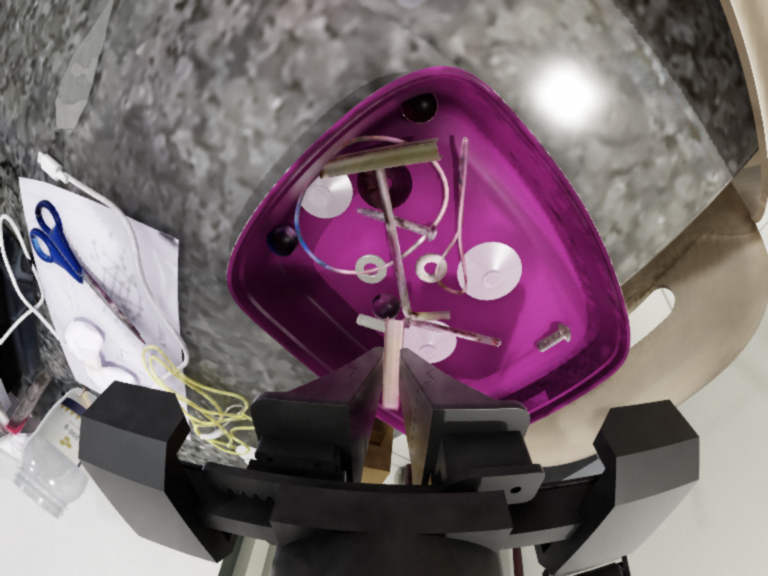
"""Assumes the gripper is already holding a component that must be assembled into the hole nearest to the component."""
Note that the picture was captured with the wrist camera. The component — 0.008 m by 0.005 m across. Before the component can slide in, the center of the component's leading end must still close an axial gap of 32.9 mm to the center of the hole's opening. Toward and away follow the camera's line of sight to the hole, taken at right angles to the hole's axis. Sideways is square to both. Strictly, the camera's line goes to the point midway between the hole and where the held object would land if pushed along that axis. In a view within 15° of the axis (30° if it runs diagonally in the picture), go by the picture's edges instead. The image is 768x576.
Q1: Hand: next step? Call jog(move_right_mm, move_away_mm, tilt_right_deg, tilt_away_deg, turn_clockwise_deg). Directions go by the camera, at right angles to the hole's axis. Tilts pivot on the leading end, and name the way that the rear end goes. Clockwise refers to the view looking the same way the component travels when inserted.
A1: jog(-0.1, 2.1, 20, -17, -14)
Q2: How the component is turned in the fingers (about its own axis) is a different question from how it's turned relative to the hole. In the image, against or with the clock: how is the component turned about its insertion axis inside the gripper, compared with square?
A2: with the clock
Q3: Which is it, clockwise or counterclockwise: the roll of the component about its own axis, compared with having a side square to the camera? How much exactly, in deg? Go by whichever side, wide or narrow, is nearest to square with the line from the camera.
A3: Clockwise, 14°
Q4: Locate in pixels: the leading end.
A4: (390, 407)
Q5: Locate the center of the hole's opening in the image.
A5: (375, 437)
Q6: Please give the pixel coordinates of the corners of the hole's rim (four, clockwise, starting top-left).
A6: (365, 428), (386, 433), (385, 447), (363, 442)
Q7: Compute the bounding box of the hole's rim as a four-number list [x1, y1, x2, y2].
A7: [363, 428, 386, 447]
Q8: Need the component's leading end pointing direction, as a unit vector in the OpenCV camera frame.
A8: [-0.03, 0.98, 0.19]
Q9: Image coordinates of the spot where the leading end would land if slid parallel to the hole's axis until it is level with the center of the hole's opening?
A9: (373, 440)
